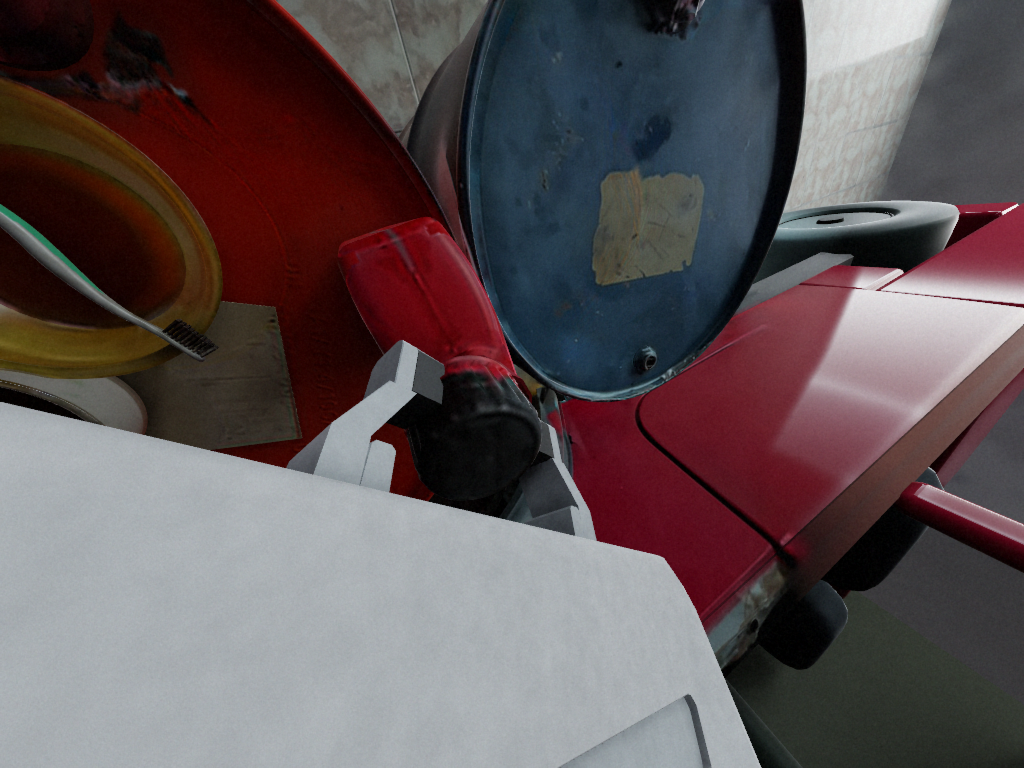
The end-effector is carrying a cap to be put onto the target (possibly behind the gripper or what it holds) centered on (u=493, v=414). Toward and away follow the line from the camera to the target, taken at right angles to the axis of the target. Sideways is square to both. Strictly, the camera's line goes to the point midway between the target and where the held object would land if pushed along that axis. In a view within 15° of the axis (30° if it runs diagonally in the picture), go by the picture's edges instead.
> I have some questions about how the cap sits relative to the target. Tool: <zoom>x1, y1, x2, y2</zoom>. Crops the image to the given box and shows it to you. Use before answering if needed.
<zoom>280, 190, 580, 490</zoom>
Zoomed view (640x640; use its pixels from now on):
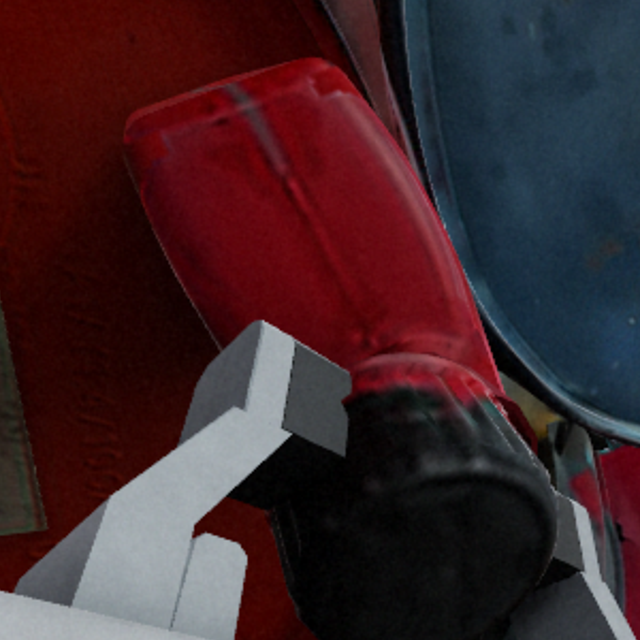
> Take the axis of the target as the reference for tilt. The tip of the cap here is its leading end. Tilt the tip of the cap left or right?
Left
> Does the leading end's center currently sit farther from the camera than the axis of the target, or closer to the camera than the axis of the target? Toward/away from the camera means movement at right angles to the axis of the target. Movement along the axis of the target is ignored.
Closer
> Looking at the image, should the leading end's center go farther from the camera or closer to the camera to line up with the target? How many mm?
Farther, 14.7 mm
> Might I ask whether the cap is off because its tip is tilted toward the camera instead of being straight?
Yes
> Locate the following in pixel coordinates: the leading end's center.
(391, 467)
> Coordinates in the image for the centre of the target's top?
(455, 479)
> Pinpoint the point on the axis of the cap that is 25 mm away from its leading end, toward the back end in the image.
(436, 559)
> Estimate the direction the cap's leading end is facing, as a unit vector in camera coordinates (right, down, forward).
[-0.39, -0.48, 0.79]
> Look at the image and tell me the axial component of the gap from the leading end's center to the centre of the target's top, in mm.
4.6 mm
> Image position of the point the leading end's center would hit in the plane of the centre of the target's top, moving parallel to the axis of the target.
(383, 456)
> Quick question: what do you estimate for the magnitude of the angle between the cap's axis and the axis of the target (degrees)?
7°
